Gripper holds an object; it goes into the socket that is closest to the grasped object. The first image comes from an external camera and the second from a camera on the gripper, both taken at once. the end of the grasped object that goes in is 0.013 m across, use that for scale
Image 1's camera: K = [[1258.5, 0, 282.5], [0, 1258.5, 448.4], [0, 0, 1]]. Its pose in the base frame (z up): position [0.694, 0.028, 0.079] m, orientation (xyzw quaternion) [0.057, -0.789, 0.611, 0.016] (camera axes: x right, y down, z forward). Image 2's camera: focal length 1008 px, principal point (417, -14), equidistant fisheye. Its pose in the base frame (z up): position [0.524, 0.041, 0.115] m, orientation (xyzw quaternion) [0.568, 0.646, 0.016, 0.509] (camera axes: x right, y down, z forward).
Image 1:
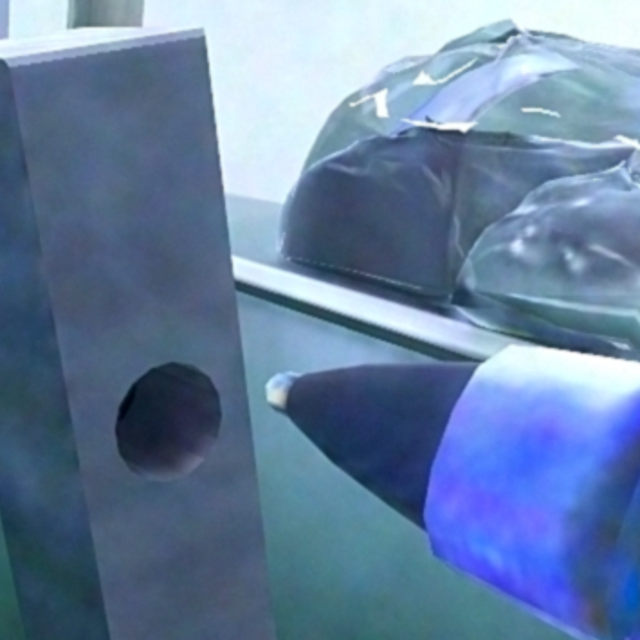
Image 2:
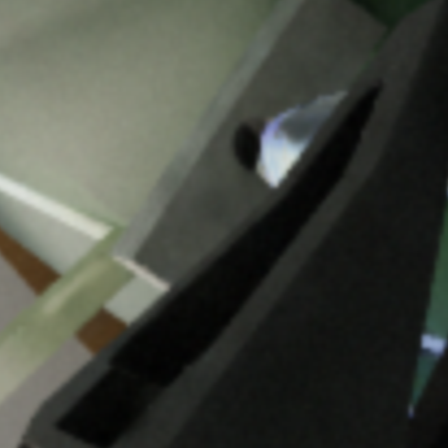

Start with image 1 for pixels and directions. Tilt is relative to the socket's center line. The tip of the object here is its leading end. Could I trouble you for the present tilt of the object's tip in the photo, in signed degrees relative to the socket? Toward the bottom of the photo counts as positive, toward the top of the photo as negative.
+2°
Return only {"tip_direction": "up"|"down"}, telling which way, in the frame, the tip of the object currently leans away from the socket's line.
{"tip_direction": "down"}
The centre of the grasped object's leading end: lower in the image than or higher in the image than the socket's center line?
Higher
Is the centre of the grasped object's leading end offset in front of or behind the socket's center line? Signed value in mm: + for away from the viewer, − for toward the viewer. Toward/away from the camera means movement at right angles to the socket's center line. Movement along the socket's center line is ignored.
-4
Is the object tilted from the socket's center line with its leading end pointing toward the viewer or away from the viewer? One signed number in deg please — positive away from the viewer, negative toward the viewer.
-1
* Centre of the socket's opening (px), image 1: (169, 422)
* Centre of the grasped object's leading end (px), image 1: (274, 389)
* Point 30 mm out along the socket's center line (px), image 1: (326, 496)
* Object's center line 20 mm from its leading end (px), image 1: (408, 433)
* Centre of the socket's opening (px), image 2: (259, 144)
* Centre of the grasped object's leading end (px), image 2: (263, 165)
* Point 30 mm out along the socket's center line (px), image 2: (303, 137)
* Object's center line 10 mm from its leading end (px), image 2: (276, 163)
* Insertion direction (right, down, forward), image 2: [-0.47, 0.19, 0.86]
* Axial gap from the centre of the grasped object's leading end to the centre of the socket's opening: 20 mm
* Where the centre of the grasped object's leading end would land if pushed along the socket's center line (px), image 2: (236, 168)
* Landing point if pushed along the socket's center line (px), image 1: (172, 350)
